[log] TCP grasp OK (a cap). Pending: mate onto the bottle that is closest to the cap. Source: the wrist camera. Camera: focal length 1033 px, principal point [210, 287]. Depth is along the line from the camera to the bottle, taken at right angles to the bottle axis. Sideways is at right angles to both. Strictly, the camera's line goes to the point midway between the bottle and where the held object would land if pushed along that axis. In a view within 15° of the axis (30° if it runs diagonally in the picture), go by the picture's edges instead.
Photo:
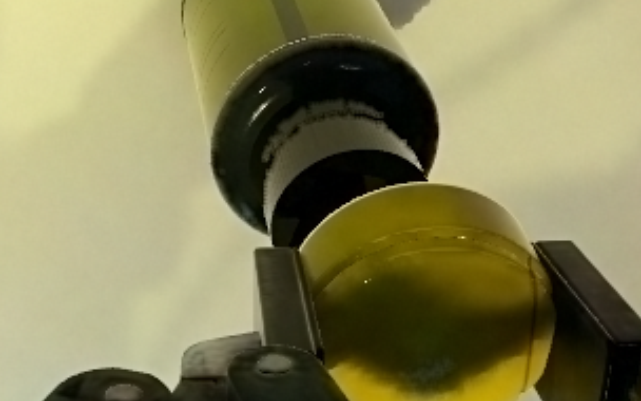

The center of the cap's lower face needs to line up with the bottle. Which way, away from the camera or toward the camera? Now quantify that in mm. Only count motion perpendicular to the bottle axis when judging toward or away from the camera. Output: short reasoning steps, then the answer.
Leading end at [408, 283], bottle at [352, 221]
Gap along the axis ≈ 33.0 mm
Pushed straight on, it lands at [364, 176]
Its miss has a component of 37.9 px toward the camera
Scale that way ≈ 4.23 px/mm
Offset = 37.9 / 4.23 = 9.0 mm
Answer: 9.0 mm away
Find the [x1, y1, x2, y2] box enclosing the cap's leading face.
[287, 182, 531, 370]
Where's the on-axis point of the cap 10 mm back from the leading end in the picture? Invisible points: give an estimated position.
[420, 324]
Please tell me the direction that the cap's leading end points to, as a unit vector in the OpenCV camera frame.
[-0.03, -0.64, 0.77]
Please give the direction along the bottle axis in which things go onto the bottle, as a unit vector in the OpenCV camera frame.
[-0.11, -0.61, 0.78]
